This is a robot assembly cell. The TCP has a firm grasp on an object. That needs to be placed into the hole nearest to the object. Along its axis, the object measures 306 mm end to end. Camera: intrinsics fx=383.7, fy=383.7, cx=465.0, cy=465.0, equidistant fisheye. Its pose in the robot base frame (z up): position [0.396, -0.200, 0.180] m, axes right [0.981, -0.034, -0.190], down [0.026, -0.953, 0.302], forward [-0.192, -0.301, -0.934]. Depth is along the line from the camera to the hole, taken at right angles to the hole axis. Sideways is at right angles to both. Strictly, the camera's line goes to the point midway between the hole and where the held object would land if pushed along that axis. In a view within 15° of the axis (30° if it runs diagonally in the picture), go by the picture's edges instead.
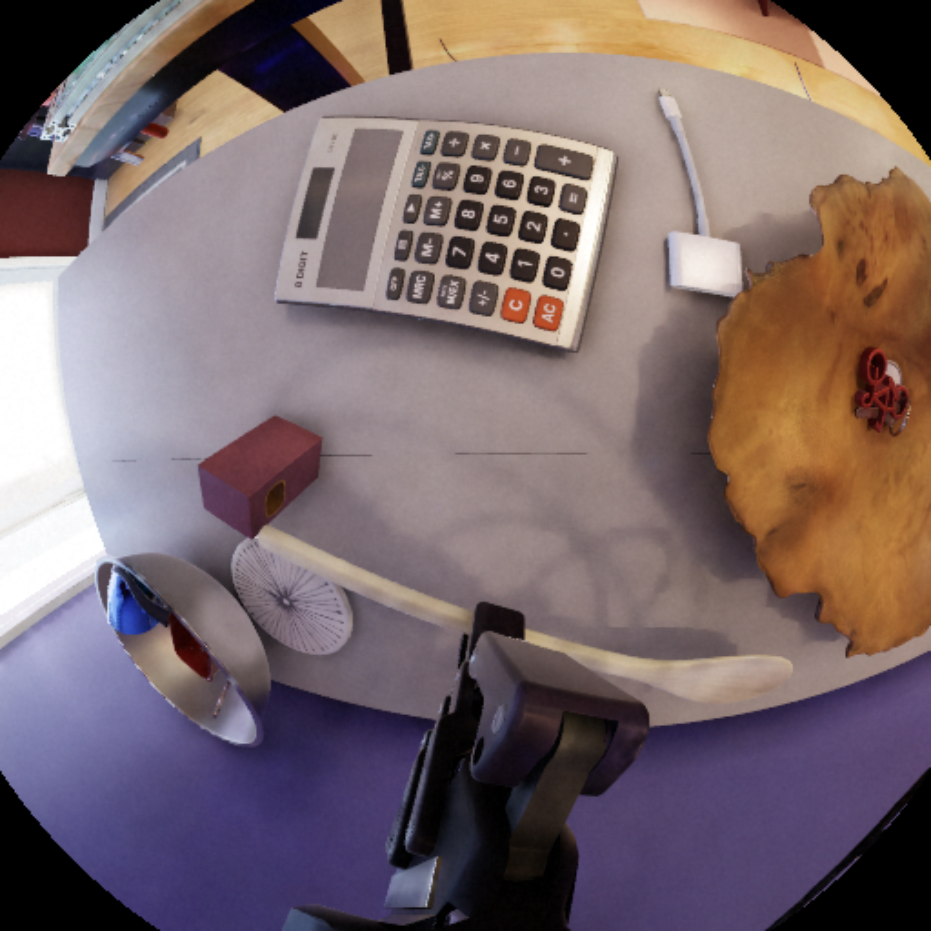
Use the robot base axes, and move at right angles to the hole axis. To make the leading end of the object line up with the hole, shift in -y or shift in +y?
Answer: +y
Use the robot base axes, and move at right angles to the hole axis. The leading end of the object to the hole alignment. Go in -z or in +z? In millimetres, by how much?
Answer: -z, 17.7 mm
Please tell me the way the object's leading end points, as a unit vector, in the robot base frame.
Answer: [-0.94, 0.35, 0.07]
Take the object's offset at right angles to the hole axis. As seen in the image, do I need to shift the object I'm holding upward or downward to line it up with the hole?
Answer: upward
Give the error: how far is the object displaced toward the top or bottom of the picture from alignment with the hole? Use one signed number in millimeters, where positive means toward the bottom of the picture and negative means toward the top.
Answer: +18.3 mm
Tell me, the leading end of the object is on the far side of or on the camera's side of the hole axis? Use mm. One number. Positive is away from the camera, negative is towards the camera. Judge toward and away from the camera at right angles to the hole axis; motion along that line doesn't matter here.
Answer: -7.5
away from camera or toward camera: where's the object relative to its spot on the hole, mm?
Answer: toward camera, 7.5 mm
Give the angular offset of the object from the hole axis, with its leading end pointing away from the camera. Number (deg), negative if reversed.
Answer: -1.2
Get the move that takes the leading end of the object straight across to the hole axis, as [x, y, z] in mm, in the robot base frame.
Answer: [3.5, 8.1, -17.7]
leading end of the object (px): x=262, y=535
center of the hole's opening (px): x=275, y=498
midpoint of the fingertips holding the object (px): x=495, y=623
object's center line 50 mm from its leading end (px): x=359, y=577
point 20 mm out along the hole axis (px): x=308, y=516
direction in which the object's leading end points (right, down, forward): [-0.94, -0.33, 0.01]
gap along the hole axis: 6.6 mm
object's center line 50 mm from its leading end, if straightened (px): x=355, y=586
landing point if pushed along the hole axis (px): x=251, y=528
